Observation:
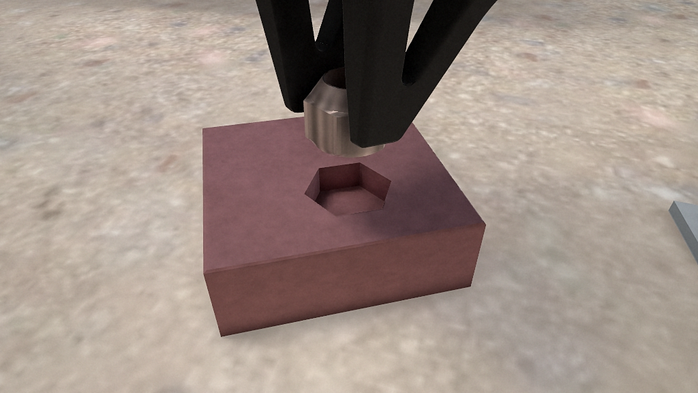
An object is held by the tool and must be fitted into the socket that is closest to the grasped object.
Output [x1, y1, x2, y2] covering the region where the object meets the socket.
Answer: [190, 60, 480, 350]
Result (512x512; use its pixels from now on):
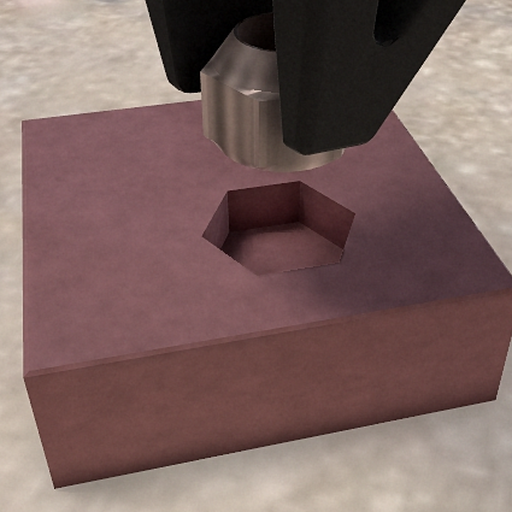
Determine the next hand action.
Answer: Move the object 11 mm further from the camera. Then guide it straight in.
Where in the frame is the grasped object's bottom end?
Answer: (282, 136)
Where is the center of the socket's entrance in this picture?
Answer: (280, 224)
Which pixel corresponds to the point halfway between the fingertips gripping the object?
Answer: (265, 115)
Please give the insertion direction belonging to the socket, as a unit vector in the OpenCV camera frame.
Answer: [0.00, 0.78, 0.62]
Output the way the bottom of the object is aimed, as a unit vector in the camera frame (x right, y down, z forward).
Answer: [-0.01, 0.80, 0.61]
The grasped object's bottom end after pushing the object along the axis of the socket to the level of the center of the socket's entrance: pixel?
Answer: (281, 266)
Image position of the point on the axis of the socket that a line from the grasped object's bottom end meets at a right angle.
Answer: (280, 98)
